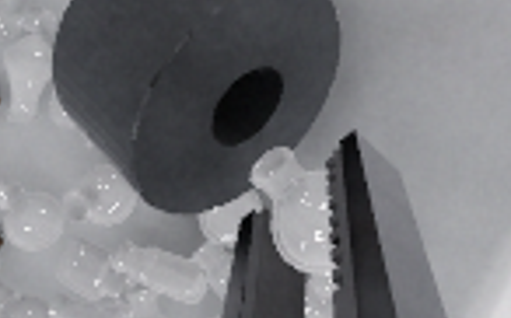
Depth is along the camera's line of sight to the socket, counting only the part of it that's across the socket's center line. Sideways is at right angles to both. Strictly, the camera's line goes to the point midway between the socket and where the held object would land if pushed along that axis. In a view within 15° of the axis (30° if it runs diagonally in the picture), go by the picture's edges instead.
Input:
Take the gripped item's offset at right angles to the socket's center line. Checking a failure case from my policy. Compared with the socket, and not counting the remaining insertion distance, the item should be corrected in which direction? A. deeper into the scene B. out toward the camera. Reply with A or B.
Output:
A
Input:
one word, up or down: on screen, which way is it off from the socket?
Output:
down
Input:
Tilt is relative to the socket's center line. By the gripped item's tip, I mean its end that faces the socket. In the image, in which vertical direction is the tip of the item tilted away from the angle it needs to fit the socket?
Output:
Up
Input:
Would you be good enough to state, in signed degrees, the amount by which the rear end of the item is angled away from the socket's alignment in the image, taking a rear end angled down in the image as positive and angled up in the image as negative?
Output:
+6°
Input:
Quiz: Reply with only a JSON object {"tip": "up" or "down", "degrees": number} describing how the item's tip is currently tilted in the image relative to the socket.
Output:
{"tip": "up", "degrees": 6}
